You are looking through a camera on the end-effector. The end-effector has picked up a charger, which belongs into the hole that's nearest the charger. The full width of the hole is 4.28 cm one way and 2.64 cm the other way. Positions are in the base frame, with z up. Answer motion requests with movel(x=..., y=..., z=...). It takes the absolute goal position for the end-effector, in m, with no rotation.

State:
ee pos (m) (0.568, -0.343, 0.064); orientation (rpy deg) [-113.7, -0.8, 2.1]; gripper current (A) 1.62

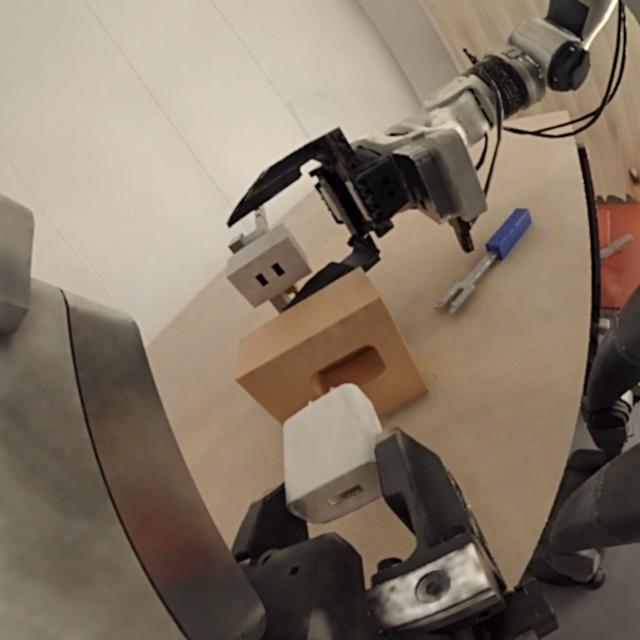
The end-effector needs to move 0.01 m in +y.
movel(x=0.568, y=-0.333, z=0.064)
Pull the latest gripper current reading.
1.62 A
